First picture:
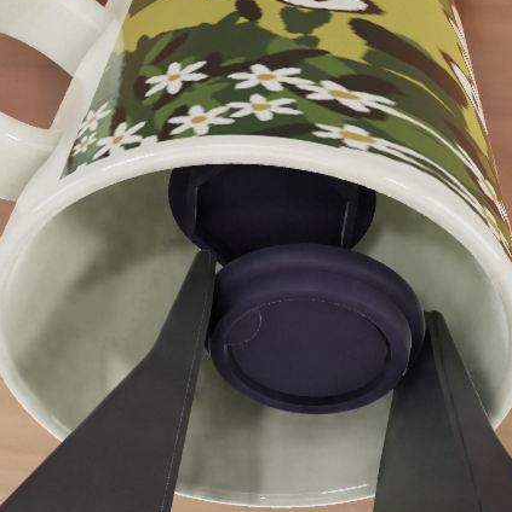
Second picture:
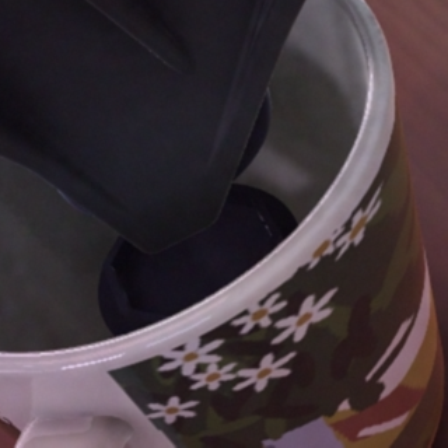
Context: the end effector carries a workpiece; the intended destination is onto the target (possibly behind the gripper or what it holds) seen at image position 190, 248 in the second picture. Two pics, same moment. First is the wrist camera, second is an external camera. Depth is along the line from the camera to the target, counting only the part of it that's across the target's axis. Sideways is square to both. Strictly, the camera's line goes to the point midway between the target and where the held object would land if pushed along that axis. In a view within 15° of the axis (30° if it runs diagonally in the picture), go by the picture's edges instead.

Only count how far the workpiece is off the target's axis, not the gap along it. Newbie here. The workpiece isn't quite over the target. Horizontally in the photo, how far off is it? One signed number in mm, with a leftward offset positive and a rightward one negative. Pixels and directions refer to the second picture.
-5 mm
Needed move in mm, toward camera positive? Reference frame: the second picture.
8 mm
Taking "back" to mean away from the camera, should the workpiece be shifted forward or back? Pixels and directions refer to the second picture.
forward
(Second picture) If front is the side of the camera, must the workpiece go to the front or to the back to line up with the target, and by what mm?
To the front, 8 mm.
